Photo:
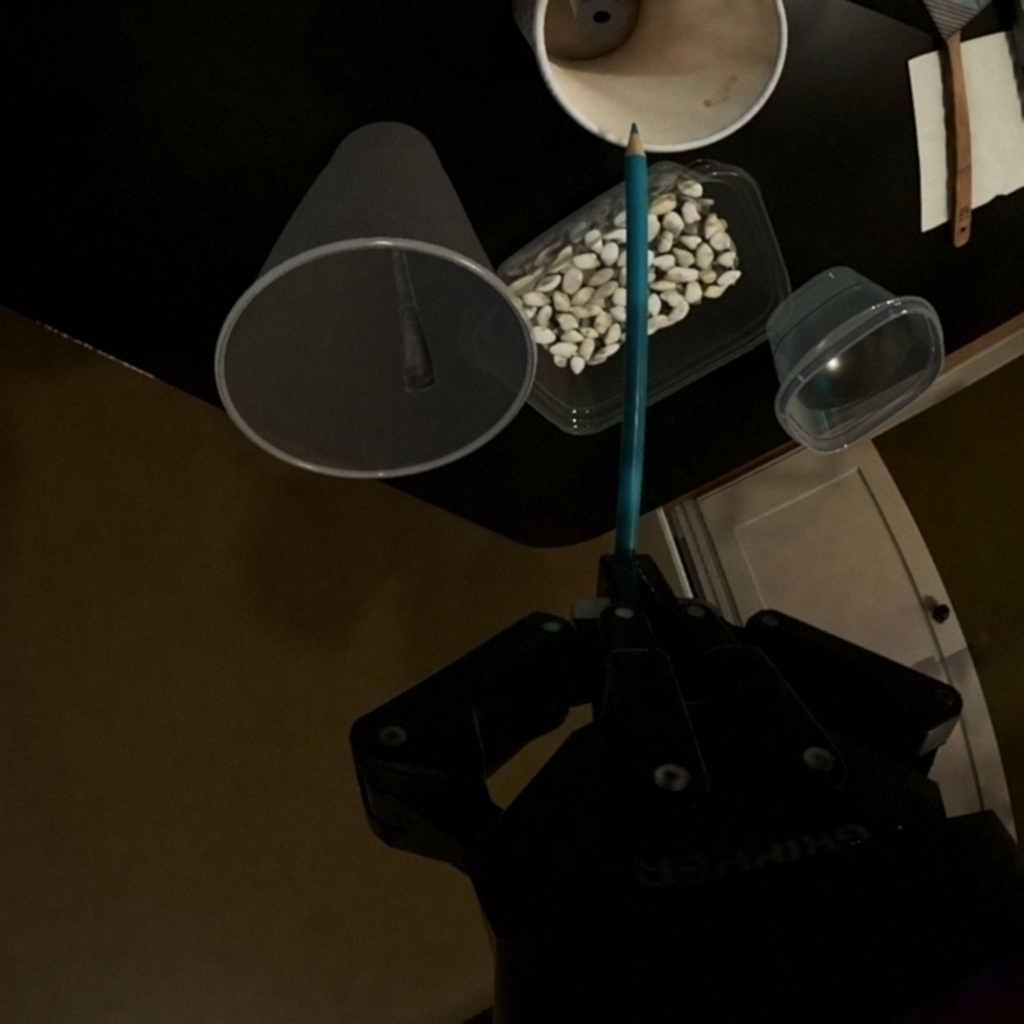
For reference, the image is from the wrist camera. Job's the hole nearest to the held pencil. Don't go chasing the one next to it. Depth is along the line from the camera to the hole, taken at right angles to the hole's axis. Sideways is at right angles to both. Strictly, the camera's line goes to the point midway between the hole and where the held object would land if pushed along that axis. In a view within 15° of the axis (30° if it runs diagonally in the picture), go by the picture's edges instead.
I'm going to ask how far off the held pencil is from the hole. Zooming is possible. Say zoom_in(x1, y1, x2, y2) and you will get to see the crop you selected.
zoom_in(520, 0, 780, 260)
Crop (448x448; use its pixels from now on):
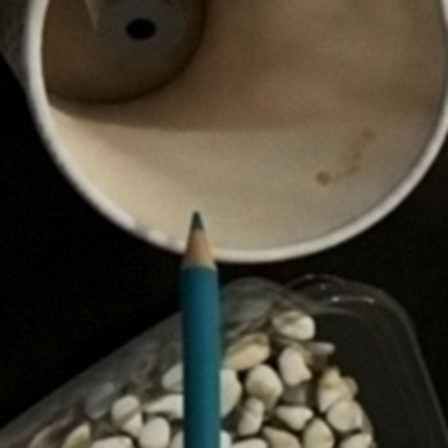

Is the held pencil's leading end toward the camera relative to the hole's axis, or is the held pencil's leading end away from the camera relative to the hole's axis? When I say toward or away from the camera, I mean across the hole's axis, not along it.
toward

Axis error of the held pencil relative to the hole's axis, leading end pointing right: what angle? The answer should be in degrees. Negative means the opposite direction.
10.3

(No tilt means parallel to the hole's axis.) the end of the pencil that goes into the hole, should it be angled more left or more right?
left

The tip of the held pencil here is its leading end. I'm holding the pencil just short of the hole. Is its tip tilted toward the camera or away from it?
Toward the camera.

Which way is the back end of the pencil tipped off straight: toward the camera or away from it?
The back end is tipped away from the camera.

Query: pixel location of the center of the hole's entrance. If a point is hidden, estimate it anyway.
(140, 29)

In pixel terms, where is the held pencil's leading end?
(196, 211)

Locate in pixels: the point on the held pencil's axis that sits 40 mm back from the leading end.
(201, 395)

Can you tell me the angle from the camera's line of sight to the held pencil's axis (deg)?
59.1 deg

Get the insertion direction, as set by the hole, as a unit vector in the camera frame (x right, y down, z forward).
[-0.09, -1.00, -0.01]

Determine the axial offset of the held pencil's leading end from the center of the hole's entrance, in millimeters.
74.7 mm

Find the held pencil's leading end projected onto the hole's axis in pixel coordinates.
(205, 239)

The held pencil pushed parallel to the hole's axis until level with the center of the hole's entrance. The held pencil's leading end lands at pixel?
(130, 2)

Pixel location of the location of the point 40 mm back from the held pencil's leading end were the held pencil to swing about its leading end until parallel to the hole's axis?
(237, 378)
